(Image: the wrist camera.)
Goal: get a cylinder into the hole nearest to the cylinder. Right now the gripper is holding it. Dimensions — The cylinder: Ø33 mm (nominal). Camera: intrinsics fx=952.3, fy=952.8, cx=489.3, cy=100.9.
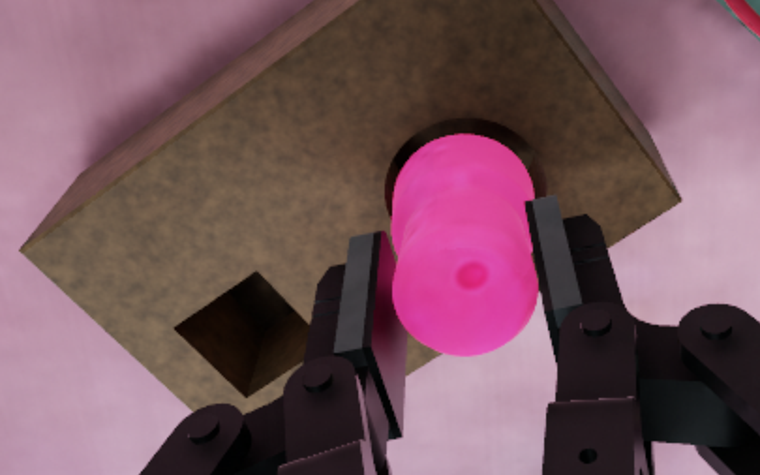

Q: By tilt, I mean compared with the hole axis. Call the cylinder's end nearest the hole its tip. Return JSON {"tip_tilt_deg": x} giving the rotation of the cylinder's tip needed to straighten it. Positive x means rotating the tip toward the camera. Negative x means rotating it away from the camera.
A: {"tip_tilt_deg": 2.5}

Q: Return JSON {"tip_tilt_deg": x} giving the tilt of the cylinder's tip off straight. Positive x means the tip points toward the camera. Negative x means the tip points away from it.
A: {"tip_tilt_deg": -2.5}

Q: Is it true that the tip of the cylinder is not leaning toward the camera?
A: Yes
